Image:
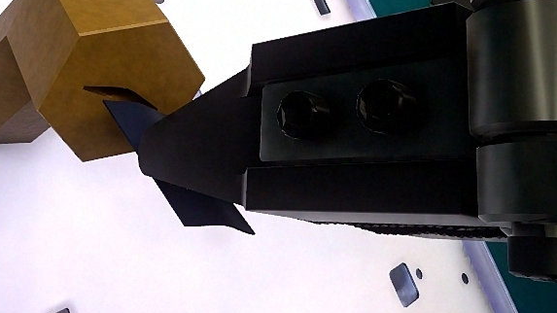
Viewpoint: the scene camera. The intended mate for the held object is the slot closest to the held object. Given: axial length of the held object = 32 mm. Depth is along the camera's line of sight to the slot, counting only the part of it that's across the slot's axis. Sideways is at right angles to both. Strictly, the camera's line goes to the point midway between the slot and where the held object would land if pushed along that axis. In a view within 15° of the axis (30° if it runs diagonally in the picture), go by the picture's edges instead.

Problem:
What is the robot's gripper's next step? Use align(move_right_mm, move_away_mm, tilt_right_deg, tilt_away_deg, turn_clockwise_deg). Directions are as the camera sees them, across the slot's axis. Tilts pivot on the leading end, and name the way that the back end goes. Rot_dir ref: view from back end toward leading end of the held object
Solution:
align(-1.1, -1.1, -3, -5, 0)
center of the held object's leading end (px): (137, 105)
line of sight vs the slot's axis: 39 deg
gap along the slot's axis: 3 mm
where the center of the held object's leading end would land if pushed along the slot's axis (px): (131, 96)
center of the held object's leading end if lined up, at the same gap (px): (129, 104)
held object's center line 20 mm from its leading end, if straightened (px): (178, 175)
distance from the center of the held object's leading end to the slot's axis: 2 mm
